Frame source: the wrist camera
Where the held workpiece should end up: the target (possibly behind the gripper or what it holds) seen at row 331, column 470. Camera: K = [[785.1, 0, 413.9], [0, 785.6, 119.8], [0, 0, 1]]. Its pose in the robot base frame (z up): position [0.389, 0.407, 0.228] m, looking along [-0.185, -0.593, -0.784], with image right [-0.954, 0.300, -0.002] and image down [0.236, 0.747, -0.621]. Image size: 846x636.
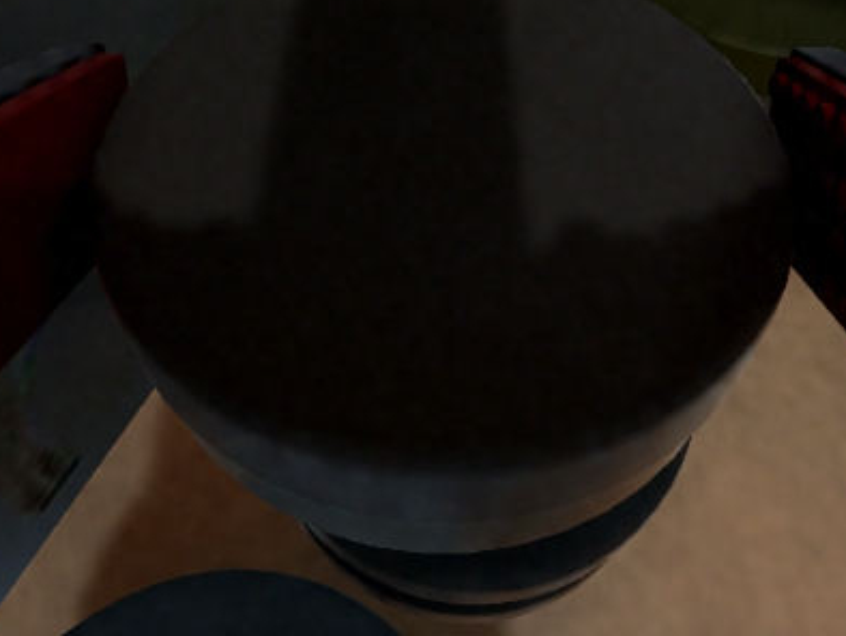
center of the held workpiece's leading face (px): (436, 255)
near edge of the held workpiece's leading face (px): (400, 555)
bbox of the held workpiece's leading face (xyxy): [152, 75, 725, 557]
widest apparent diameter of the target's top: 460 px
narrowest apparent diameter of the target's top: 430 px
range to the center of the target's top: 14.2 cm
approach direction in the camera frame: [0.00, 0.62, 0.78]
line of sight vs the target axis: 24°
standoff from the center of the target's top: 34.3 mm
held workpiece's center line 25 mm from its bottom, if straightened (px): (441, 146)
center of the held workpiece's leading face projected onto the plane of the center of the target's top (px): (432, 352)
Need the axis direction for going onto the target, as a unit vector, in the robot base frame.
[0.00, 0.00, -1.00]
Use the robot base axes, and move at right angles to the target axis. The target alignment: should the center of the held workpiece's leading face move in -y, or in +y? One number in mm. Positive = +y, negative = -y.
-1.7
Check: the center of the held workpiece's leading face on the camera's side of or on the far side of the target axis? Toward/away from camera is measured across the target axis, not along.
camera's side
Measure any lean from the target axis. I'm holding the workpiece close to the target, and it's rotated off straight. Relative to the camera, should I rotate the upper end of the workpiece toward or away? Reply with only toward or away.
toward
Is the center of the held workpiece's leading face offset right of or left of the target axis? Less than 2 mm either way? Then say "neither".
left
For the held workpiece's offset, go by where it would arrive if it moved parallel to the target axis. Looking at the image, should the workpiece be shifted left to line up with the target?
No
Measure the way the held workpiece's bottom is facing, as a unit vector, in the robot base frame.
[0.04, 0.13, -0.99]
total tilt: 8°
